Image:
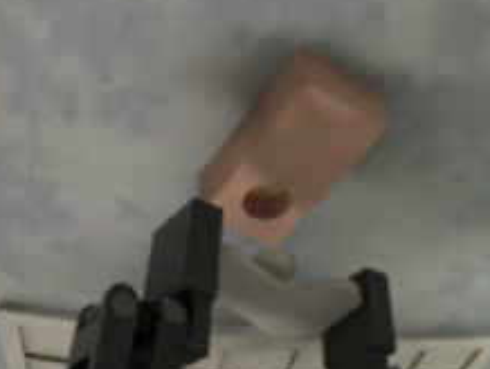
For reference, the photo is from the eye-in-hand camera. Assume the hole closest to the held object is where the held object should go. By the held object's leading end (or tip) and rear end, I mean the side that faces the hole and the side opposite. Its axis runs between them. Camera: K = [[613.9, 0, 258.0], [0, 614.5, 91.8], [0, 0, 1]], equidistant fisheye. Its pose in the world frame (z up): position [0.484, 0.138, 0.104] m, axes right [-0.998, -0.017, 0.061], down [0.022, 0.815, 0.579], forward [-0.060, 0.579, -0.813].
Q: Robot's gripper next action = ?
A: Shift the held object 4 mm away from the viewer. Then slide it straight in.

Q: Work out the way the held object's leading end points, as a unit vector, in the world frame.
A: [0.01, -0.01, -1.00]

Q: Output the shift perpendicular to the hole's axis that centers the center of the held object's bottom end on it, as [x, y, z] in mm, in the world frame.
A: [-0.7, 3.7, 0.0]

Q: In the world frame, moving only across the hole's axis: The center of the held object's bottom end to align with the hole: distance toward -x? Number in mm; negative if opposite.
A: 1
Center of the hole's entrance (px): (266, 202)
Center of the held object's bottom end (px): (271, 257)
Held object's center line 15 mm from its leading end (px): (276, 306)
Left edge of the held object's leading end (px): (249, 259)
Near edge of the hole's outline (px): (265, 185)
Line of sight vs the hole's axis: 46°
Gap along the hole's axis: 23 mm
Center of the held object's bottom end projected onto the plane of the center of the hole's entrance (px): (264, 193)
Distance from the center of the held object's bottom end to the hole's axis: 4 mm
